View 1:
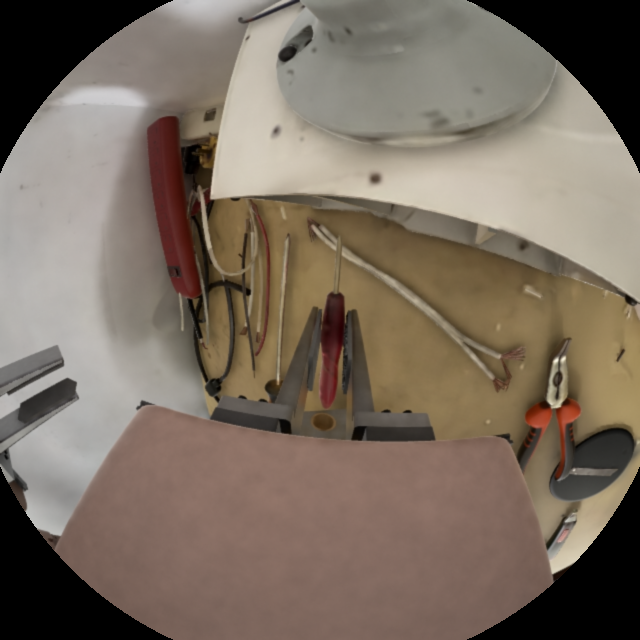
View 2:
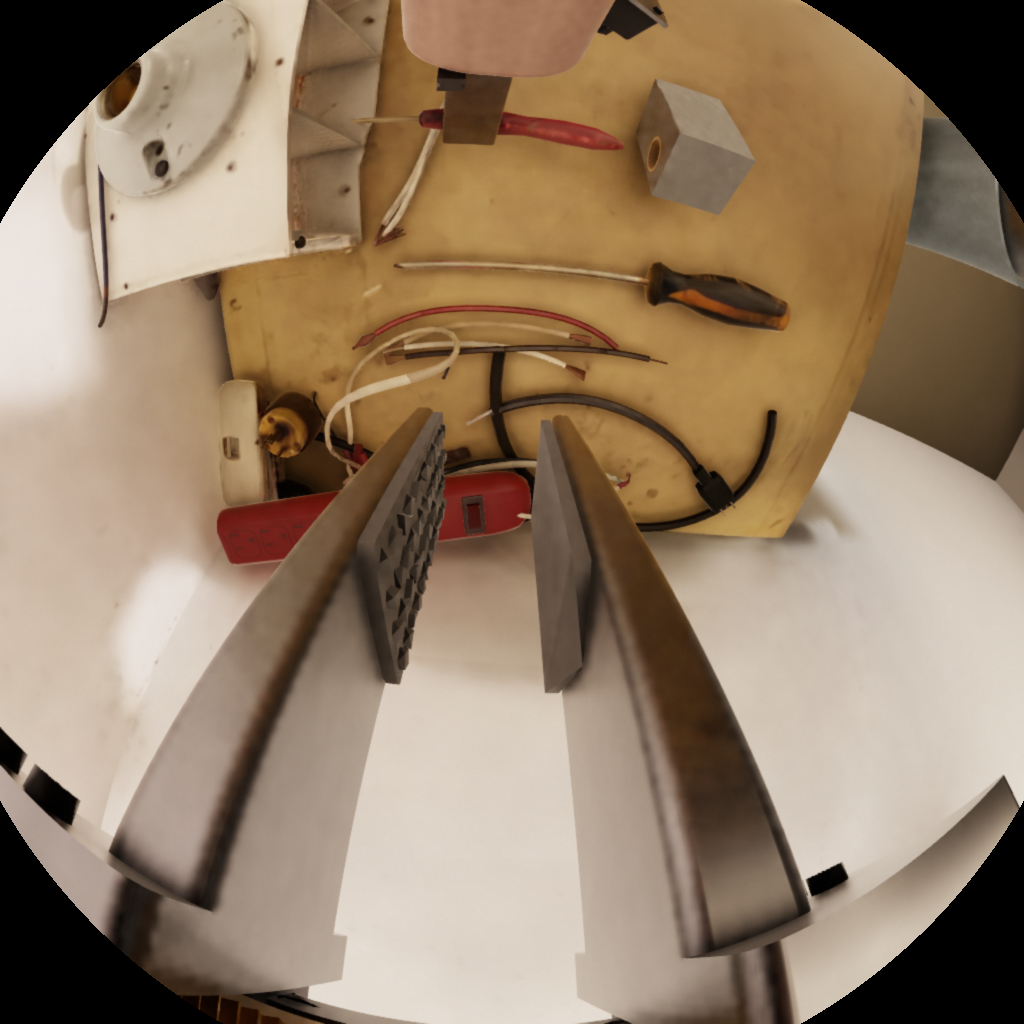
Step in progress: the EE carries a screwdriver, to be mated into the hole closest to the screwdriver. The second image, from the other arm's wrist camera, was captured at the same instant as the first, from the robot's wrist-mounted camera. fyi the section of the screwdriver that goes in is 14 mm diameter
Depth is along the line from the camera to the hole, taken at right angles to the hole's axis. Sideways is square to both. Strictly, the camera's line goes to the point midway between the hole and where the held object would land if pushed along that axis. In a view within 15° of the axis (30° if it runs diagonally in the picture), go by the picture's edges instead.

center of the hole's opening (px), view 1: [323, 421]
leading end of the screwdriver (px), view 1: [326, 407]
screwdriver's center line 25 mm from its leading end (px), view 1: [327, 389]
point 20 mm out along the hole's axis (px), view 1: [326, 406]
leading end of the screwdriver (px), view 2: [622, 146]
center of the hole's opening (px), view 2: [653, 154]
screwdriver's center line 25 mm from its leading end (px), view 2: [579, 135]
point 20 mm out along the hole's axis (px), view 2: [619, 145]
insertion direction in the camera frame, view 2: [1.00, 0.07, 0.05]
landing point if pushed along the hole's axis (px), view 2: [653, 153]
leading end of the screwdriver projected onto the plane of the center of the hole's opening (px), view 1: [323, 421]
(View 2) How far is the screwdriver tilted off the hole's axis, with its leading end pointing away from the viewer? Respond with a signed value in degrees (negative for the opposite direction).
9.7
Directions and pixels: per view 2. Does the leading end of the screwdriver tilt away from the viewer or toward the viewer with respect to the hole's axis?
away
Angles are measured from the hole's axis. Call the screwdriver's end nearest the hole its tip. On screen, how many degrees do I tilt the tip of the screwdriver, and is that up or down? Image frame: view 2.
3.3°, up
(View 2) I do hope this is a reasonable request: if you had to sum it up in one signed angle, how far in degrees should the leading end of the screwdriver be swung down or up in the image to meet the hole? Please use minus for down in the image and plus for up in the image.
+3.3°
